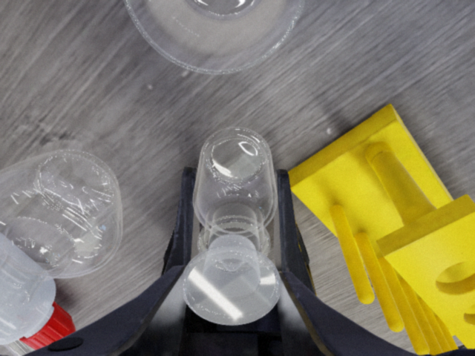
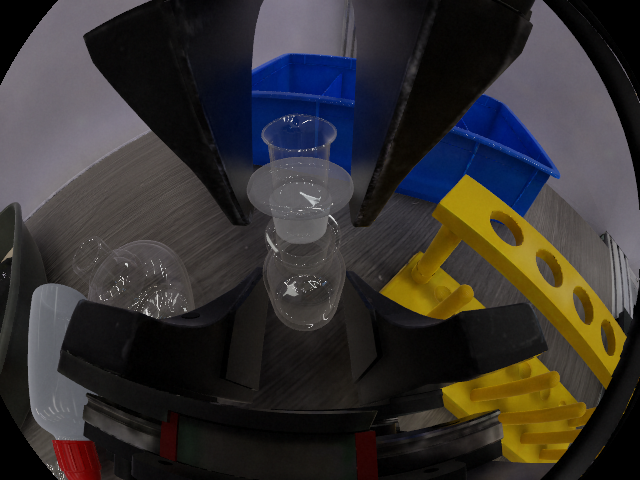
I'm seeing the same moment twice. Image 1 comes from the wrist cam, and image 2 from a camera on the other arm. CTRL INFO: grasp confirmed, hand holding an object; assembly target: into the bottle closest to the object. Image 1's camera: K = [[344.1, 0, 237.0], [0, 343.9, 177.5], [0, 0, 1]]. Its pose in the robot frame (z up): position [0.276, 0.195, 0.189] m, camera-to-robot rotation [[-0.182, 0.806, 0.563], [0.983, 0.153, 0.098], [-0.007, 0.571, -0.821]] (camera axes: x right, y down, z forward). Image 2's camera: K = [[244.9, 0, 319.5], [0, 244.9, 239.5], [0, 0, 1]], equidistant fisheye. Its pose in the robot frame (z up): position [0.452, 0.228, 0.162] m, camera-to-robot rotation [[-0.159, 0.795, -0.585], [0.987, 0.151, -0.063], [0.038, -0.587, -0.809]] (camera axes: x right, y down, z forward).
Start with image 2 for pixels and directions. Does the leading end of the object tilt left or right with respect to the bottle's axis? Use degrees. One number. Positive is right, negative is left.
0

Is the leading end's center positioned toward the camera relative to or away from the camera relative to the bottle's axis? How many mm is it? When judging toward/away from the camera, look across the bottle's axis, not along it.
Away, 0.5 mm

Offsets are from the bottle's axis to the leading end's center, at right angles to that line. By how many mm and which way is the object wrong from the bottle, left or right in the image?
0.7 mm left

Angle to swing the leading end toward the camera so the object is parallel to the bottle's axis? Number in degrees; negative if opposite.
-9

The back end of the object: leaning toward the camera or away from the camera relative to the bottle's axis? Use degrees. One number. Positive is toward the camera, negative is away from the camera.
-9

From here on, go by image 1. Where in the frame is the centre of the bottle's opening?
[233, 247]

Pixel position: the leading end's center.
[232, 253]

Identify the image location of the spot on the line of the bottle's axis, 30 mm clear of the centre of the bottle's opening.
[232, 306]

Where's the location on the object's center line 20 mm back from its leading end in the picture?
[231, 286]

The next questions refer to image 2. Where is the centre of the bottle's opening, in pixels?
[302, 232]

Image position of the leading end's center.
[300, 225]

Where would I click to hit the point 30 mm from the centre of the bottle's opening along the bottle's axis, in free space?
[301, 177]

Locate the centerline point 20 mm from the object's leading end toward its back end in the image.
[300, 184]

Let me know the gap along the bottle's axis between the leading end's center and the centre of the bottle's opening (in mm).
4.0 mm

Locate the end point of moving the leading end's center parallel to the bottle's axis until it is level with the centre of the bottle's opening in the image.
[301, 231]

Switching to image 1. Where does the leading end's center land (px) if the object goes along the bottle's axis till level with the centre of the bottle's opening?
[232, 247]

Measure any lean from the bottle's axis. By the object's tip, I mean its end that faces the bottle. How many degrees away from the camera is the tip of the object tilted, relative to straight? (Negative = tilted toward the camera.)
9°

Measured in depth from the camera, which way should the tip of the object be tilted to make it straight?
Toward the camera
